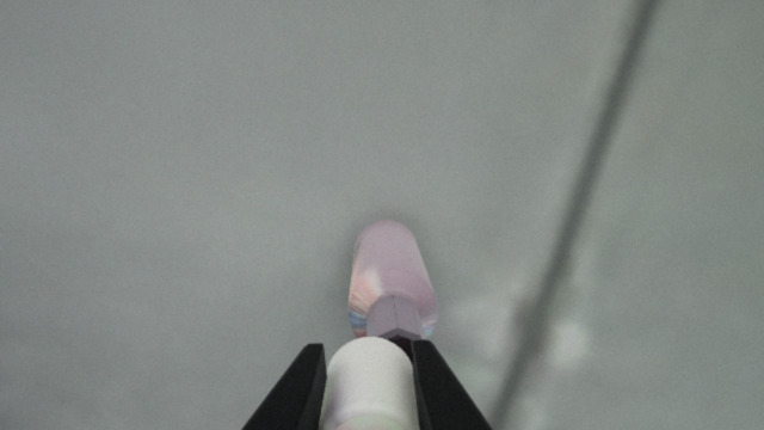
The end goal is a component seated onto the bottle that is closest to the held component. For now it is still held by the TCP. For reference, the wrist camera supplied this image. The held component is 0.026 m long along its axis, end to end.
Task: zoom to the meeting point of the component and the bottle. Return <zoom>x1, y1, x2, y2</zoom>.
<zoom>270, 210, 490, 430</zoom>
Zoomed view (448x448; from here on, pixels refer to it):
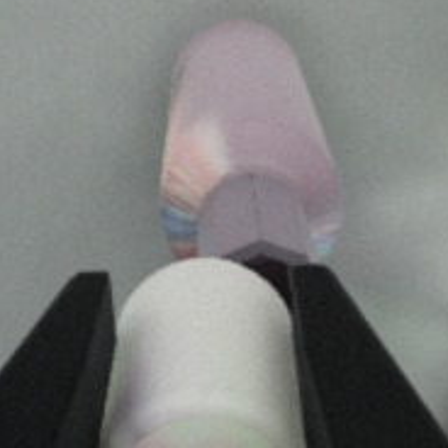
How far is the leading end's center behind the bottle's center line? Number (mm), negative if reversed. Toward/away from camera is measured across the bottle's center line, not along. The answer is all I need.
1
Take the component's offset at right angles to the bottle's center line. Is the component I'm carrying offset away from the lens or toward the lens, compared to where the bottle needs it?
It's offset away from the lens.
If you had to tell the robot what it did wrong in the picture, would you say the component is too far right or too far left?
I'd say it's too far left.
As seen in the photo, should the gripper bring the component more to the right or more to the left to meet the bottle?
It should bring it more to the right.
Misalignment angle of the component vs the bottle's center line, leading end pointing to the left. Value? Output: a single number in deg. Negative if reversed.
-1
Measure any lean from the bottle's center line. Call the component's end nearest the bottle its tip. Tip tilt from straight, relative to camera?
3° toward the camera.
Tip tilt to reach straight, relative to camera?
3° away from the camera.
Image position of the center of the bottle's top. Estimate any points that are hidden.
(262, 302)
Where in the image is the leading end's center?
(205, 334)
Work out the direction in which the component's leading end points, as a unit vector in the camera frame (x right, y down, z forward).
[-0.01, -0.22, 0.98]
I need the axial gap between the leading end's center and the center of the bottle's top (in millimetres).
4 mm
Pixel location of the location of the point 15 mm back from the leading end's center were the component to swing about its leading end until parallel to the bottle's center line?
(205, 409)
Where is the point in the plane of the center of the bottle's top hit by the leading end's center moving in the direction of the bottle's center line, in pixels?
(205, 317)
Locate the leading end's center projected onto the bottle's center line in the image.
(264, 318)
